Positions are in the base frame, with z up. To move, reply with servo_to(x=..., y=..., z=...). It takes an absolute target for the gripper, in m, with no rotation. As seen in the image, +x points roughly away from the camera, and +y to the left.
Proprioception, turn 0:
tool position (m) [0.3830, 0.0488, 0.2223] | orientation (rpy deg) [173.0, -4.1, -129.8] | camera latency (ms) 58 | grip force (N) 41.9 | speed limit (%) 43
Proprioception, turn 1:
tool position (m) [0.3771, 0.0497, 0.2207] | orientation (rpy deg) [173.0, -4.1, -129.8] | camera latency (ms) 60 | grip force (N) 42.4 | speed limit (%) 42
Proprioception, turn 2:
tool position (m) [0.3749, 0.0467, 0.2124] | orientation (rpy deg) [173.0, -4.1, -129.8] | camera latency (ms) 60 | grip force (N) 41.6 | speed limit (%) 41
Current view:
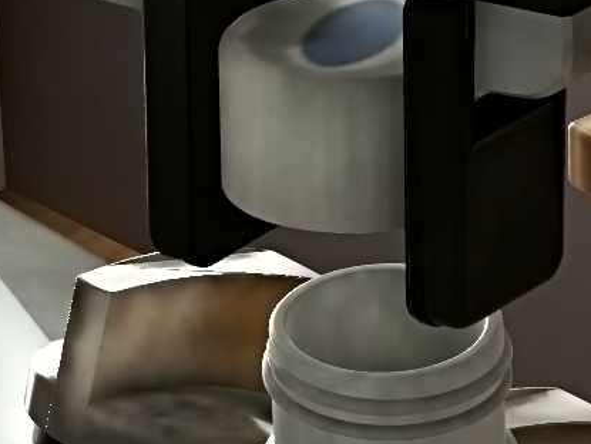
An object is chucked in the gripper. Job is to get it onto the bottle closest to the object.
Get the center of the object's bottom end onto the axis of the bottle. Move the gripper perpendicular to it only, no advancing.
servo_to(x=0.3752, y=0.0443, z=0.2124)

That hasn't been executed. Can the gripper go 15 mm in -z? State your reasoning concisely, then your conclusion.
Now at [0.3749, 0.0467, 0.2124]
Move by [0.0000, 0.0000, -0.0150]
x: 0.3749 + 0.0000 = 0.3749
y: 0.0467 + 0.0000 = 0.0467
z: 0.2124 - 0.0150 = 0.1974
=> servo_to(x=0.3749, y=0.0467, z=0.1974)
